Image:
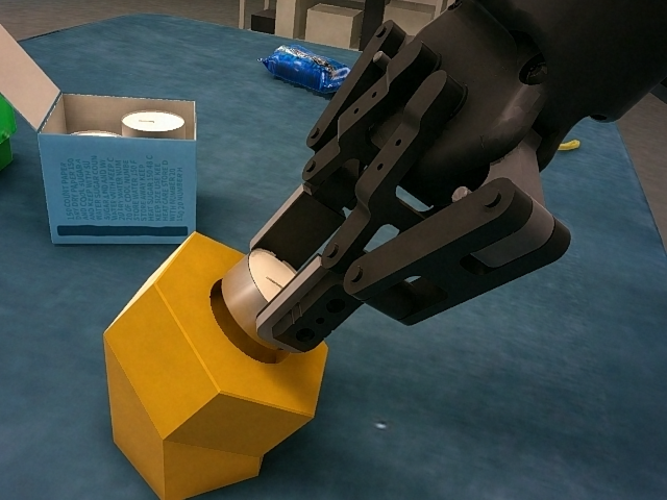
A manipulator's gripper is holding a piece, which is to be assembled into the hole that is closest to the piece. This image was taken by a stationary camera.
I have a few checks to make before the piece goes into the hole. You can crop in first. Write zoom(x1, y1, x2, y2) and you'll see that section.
zoom(190, 270, 350, 430)
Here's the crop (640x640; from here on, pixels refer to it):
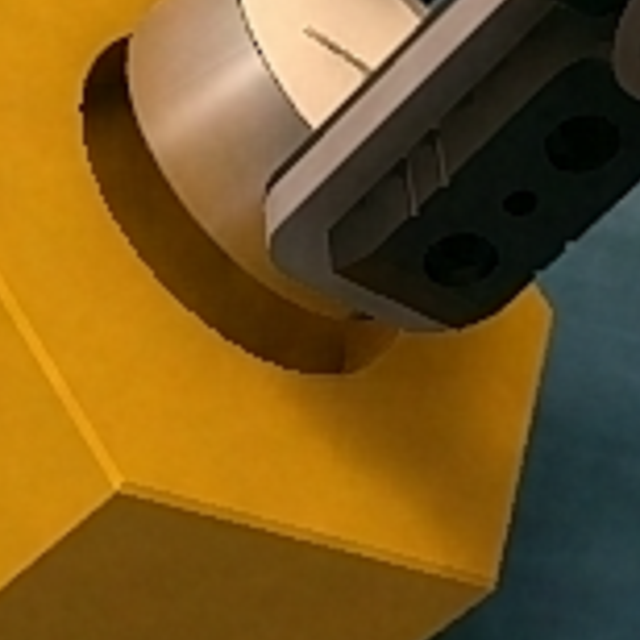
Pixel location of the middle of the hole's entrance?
x=249, y=197
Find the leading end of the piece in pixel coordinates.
x=271, y=159
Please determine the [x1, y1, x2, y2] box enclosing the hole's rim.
[80, 30, 404, 375]
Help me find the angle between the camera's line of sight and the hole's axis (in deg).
57°
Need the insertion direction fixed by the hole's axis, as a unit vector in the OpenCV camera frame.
[-0.69, 0.61, 0.38]
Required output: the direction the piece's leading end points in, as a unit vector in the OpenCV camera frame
[-0.73, 0.60, 0.33]
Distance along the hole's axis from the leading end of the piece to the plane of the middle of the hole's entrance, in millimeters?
3.1 mm
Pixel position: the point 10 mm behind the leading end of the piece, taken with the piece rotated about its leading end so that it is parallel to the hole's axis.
x=338, y=100
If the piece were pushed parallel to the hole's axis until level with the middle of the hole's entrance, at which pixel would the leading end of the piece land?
x=251, y=177
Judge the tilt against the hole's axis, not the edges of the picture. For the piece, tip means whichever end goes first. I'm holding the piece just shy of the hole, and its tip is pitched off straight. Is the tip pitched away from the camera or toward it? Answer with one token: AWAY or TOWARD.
TOWARD
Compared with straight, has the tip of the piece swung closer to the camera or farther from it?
closer
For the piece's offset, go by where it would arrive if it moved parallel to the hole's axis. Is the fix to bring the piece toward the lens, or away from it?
Toward the lens, 2.7 mm.
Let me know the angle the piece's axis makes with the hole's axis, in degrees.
4°
